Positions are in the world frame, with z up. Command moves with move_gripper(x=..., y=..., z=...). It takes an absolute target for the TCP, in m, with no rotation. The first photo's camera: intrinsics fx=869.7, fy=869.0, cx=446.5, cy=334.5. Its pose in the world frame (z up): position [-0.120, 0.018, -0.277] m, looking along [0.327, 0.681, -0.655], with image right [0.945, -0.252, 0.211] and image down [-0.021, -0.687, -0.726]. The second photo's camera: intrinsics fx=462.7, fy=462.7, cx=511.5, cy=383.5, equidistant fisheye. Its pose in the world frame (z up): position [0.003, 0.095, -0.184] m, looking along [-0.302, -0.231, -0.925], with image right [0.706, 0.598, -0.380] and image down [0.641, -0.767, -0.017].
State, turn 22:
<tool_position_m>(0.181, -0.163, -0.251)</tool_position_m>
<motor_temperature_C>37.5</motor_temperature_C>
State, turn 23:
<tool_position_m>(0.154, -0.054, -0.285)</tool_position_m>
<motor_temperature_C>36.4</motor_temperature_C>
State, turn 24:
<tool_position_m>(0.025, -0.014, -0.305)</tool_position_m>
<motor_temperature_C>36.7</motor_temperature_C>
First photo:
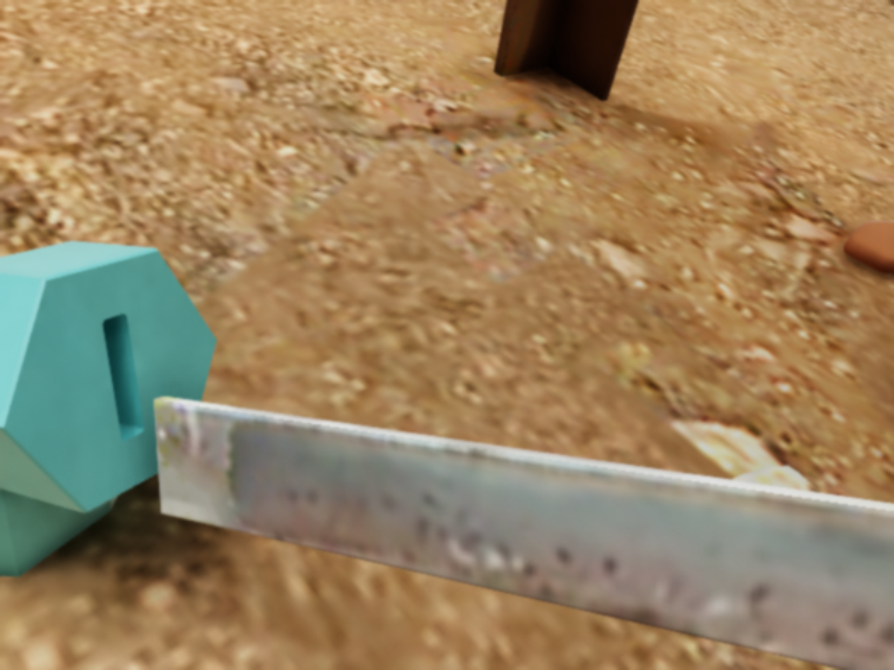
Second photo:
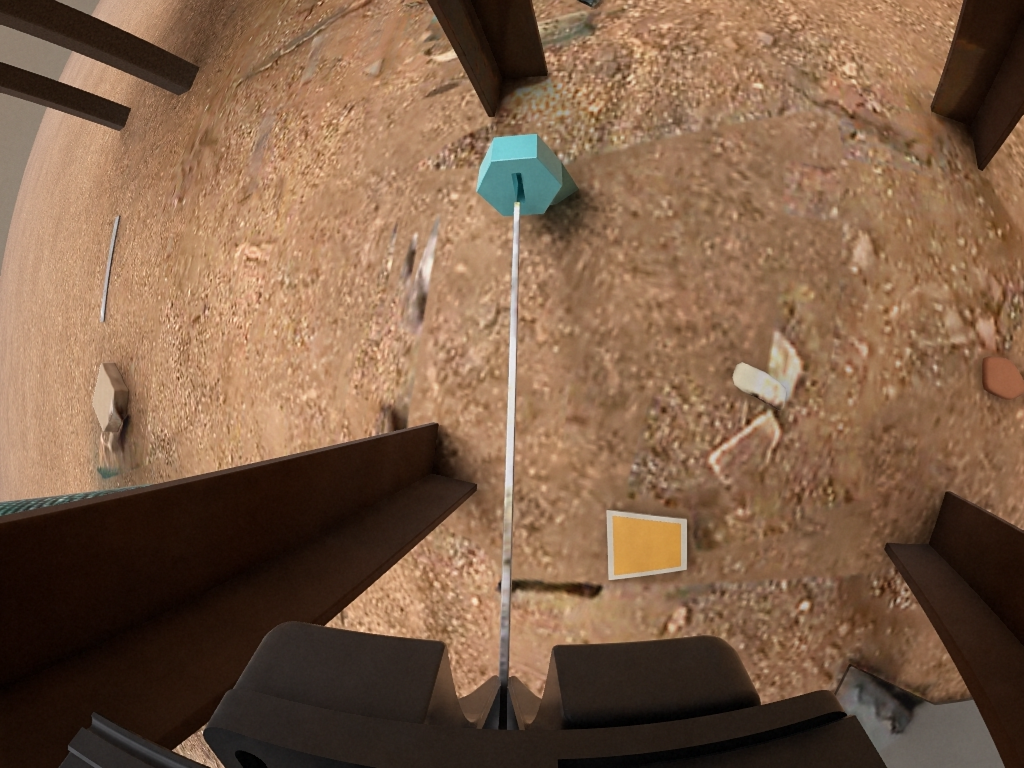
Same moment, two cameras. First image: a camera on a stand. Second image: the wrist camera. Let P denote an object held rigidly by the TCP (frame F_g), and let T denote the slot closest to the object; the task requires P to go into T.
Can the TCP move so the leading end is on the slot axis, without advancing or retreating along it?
move_gripper(x=0.025, y=-0.008, z=-0.296)

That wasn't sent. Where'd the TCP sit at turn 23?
(0.154, -0.054, -0.285)

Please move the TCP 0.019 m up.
move_gripper(x=0.025, y=-0.014, z=-0.286)
